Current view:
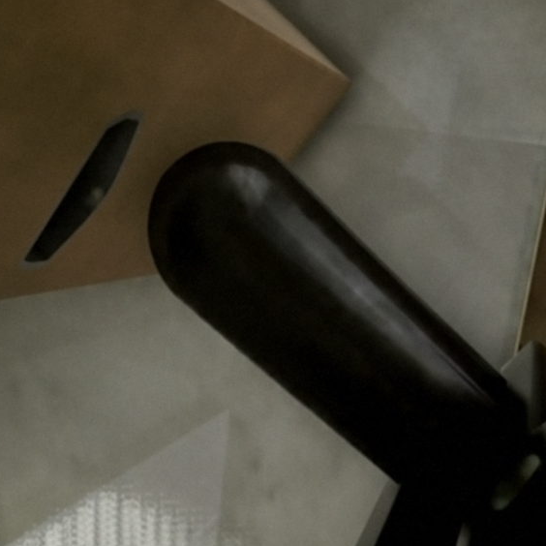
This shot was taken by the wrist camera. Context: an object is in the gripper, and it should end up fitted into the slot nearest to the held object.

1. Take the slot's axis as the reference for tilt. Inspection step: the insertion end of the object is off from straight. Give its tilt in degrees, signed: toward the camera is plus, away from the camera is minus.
6.2°

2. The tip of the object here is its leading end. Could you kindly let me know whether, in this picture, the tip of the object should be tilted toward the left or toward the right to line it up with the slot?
The tip should be tilted toward the right.

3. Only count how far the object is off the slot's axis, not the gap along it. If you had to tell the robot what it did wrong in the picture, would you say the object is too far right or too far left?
I'd say it's too far right.

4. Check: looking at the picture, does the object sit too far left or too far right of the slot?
Too far right

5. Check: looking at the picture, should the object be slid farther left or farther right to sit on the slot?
Farther left
